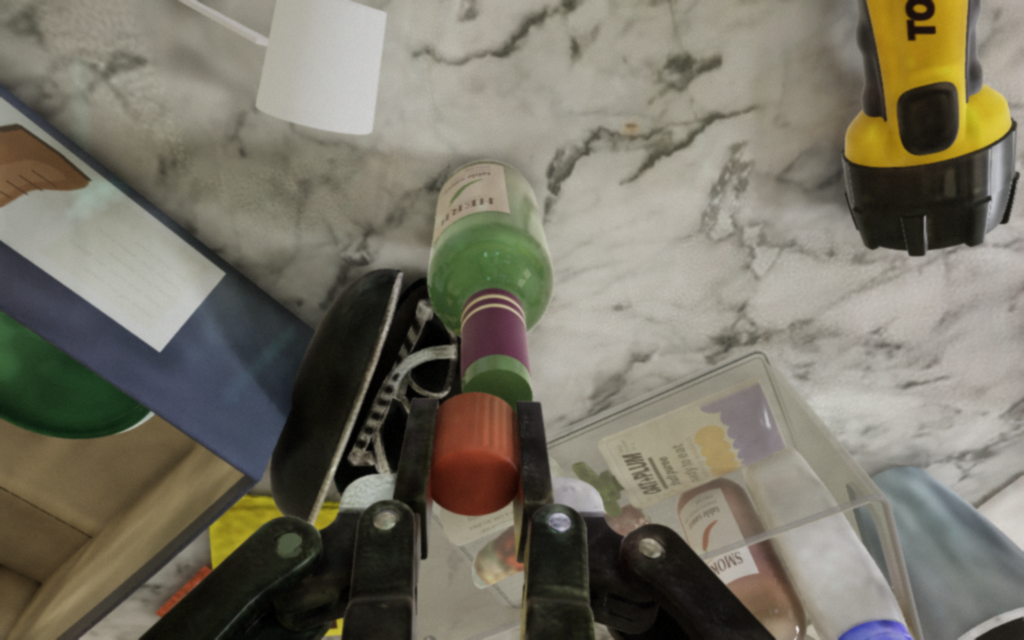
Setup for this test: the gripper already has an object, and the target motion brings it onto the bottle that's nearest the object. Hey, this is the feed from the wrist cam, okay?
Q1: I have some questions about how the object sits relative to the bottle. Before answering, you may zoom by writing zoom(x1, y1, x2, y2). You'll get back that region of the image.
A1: zoom(360, 320, 580, 540)
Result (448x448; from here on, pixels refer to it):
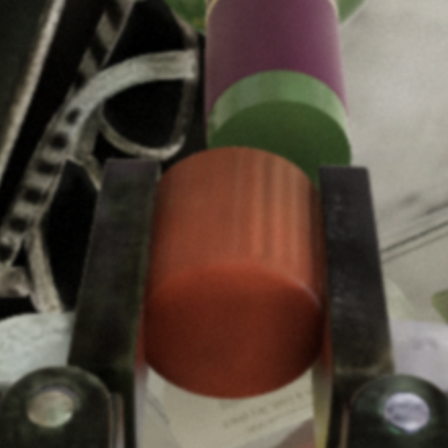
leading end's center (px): x=234, y=216
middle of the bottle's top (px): x=279, y=160
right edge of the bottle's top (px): x=352, y=158
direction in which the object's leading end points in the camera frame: [-0.03, -0.51, 0.86]
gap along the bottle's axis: 10.2 mm
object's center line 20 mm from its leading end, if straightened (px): x=234, y=323
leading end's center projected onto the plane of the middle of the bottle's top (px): x=234, y=169
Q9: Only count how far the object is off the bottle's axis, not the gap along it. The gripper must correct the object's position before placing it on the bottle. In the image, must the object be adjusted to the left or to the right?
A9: To the right
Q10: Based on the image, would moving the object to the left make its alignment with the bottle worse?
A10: Yes
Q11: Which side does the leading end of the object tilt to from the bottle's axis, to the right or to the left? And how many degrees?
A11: right, 1 degree
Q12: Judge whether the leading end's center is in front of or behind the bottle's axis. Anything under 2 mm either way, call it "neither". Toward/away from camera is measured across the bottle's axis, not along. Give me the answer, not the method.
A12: neither
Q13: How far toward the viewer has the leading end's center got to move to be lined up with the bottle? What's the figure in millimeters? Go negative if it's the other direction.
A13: 1.3
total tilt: 2 degrees
